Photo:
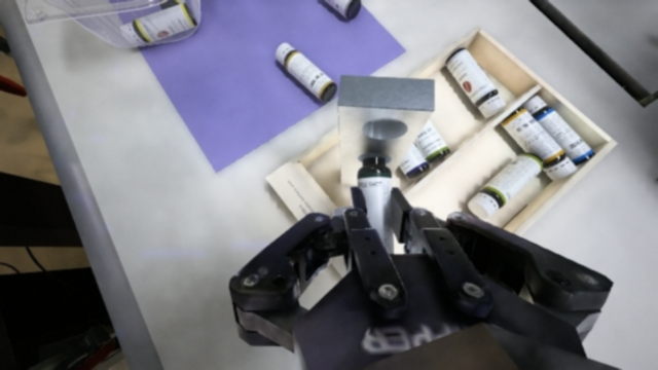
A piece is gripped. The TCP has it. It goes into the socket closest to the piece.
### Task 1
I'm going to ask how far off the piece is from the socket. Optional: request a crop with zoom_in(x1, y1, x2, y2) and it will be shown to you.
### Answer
zoom_in(320, 140, 440, 260)
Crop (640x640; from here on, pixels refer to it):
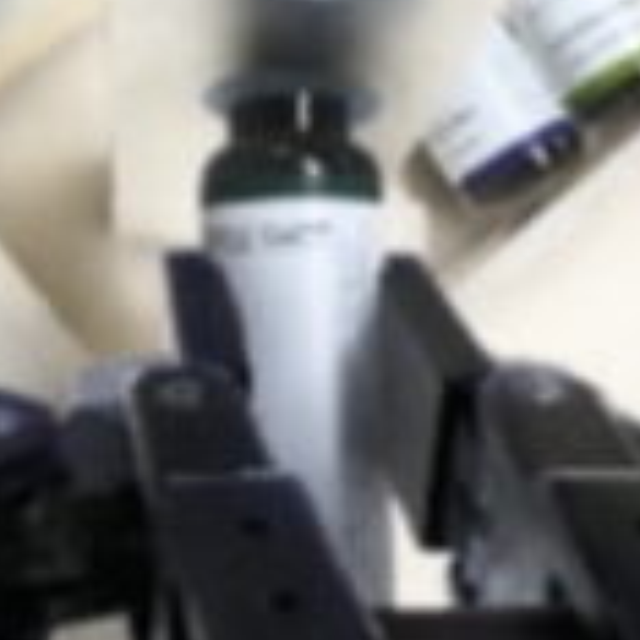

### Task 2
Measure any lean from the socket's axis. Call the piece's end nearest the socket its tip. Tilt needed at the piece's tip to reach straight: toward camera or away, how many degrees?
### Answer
Away, 9°

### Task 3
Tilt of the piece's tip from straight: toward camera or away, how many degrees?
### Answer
Toward, 9°

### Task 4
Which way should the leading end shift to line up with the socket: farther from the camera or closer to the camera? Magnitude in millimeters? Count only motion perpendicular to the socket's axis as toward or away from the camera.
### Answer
3.4 mm farther

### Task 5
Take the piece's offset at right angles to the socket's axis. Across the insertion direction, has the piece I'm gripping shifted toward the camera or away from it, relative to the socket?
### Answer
It has shifted toward the camera.

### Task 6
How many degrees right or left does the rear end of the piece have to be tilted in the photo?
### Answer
5° left.

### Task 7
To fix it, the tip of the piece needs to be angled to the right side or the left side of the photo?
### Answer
It needs to be angled to the right side.

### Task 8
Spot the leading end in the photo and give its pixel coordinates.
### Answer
(287, 106)

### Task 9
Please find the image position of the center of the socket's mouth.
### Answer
(291, 103)

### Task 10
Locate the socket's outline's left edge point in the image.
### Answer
(201, 99)

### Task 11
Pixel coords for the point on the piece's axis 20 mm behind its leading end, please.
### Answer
(290, 257)

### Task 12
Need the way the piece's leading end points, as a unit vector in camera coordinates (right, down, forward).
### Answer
[-0.01, -0.99, 0.10]

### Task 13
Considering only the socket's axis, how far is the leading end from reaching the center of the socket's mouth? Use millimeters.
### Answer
1.7 mm

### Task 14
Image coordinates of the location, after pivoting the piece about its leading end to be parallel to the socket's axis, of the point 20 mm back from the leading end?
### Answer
(278, 252)

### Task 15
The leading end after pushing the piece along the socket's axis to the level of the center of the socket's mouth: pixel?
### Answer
(288, 94)

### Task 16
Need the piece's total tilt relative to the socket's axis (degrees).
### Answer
11
